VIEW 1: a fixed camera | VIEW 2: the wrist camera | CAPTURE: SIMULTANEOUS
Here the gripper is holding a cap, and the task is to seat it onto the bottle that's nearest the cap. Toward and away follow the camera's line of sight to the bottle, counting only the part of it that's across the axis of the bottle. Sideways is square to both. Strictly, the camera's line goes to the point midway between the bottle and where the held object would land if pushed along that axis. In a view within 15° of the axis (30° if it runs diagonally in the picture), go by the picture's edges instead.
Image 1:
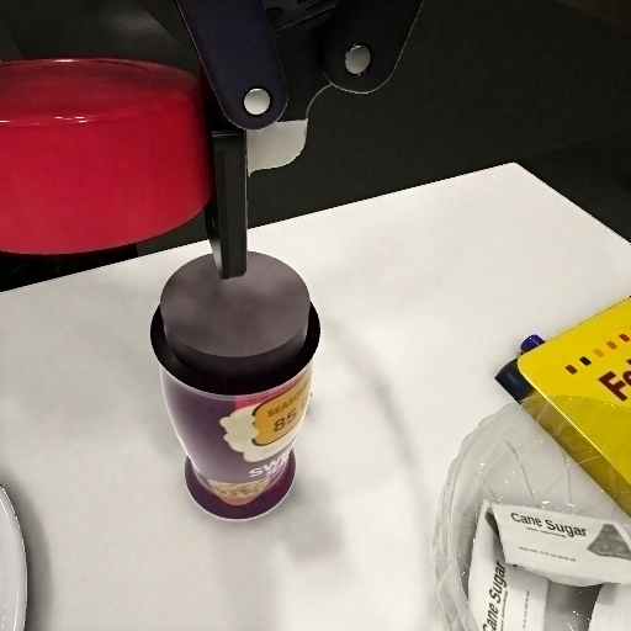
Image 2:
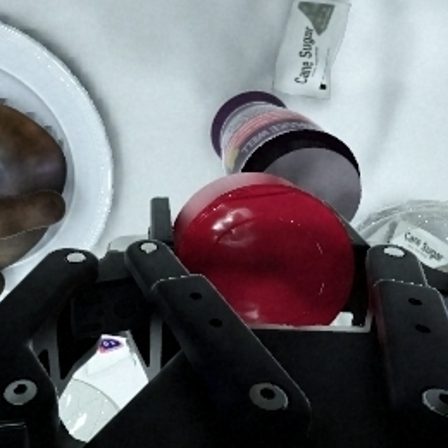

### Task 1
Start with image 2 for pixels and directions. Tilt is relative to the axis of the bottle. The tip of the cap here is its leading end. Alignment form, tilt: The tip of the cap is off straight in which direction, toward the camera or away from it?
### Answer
The tip is off straight by 9.3° away from the camera.

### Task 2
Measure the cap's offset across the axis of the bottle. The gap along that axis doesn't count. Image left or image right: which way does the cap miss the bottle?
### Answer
Image left

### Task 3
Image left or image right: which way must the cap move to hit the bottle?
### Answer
Image right

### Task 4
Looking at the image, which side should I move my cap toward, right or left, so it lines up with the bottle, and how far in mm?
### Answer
Right, 25.9 mm

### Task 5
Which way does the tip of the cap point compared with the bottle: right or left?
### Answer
Left

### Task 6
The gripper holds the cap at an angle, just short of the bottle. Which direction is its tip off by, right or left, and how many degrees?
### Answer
Left, 6.4 degrees
